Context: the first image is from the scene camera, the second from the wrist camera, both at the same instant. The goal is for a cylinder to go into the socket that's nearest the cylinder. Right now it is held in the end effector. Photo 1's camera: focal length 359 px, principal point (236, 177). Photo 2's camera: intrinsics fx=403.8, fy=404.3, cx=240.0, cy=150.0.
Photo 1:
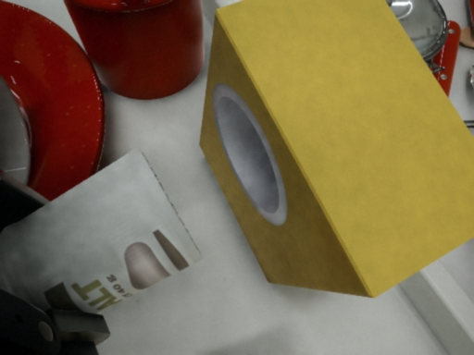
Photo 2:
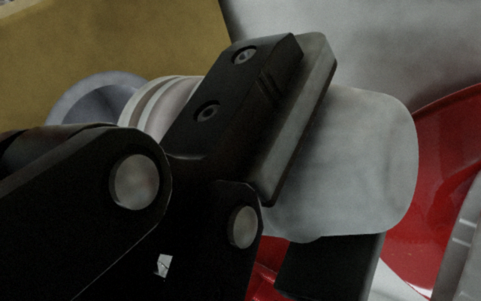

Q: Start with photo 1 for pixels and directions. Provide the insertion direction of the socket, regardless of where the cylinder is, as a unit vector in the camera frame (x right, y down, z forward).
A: [0.88, -0.41, 0.24]

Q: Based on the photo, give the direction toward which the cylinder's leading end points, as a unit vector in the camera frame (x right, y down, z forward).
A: [0.85, -0.49, 0.18]

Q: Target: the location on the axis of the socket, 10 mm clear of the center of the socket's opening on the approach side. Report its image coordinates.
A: (221, 167)

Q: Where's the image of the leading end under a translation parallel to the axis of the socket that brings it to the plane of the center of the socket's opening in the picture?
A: (248, 167)

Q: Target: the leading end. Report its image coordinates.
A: (171, 202)

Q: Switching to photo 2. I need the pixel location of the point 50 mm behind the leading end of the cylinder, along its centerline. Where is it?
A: (317, 159)

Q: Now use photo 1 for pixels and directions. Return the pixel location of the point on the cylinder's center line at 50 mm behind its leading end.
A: (37, 278)

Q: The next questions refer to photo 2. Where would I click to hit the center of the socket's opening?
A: (118, 149)

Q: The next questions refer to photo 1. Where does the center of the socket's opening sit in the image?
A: (245, 156)

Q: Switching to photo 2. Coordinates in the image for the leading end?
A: (176, 149)

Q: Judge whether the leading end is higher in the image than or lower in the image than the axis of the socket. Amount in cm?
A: Higher, 0.46 cm

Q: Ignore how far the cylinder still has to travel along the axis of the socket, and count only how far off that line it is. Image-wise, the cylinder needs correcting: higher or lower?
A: Lower

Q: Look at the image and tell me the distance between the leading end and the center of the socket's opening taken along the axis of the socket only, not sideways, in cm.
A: 3.15 cm

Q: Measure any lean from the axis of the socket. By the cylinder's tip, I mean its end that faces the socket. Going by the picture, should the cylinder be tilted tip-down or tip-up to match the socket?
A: tip-up

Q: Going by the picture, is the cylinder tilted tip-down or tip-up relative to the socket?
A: tip-down

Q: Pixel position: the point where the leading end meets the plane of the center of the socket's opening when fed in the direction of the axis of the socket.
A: (119, 136)

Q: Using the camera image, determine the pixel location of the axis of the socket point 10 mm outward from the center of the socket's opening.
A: (134, 153)
